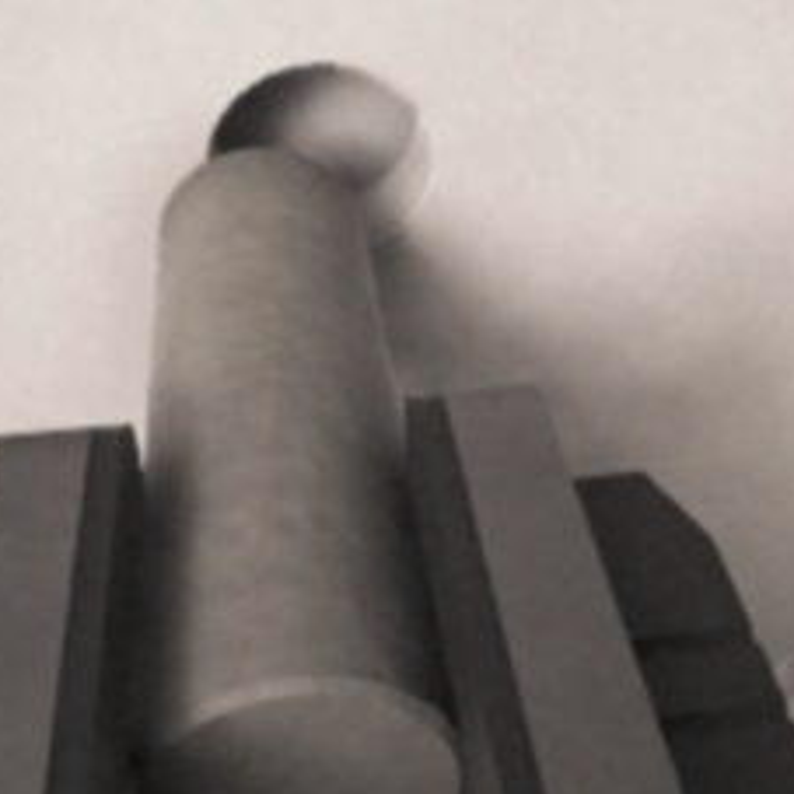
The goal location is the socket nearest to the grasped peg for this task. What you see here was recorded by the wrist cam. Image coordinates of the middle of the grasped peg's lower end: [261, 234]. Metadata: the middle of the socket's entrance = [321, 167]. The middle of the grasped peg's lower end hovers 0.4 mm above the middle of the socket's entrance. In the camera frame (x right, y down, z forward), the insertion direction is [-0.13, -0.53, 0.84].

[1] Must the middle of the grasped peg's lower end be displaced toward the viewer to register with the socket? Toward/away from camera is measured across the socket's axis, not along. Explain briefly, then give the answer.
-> Leading end at [261, 234], socket at [321, 167]
Gap along the axis ≈ 0.4 mm
Pushed straight in, it lands at [261, 231]
Its miss has a component of 59.4 px away from the viewer
Scale that way ≈ 11.22 px/mm
Offset = 59.4 / 11.22 = 5.3 mm
Final answer: Yes

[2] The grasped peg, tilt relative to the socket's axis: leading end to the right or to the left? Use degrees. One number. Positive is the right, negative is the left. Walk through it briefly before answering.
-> Leading end at [261, 234]
30 mm back along its center line: [279, 507]
If it were straight, that would be at [272, 514]
The difference has a component of 8.2 px to the right
At about 17.58 px/mm, that's 8.2 / 17.58 = 0.5 mm
Its rear end leans asin(0.5 / 30) = 1° that way, so its leading end points to the left
Final answer: -1

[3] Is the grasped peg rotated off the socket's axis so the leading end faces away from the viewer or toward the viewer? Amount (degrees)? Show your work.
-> If it were straight, the grasped peg would be seen about 33° from end-on
It's seen about 31° from end-on
Its rear end leans 33 - 31 = 2° toward the viewer, so its leading end points away from the viewer
Final answer: 2° away

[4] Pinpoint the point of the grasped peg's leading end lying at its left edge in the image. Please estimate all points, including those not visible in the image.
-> [158, 243]

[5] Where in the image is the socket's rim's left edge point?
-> [207, 176]

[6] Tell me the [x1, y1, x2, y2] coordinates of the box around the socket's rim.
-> [208, 65, 431, 260]

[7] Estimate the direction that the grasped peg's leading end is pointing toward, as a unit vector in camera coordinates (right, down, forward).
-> [-0.14, -0.51, 0.85]

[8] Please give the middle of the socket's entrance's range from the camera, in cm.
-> 9.8 cm

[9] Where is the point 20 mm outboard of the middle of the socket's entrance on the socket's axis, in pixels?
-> [340, 326]
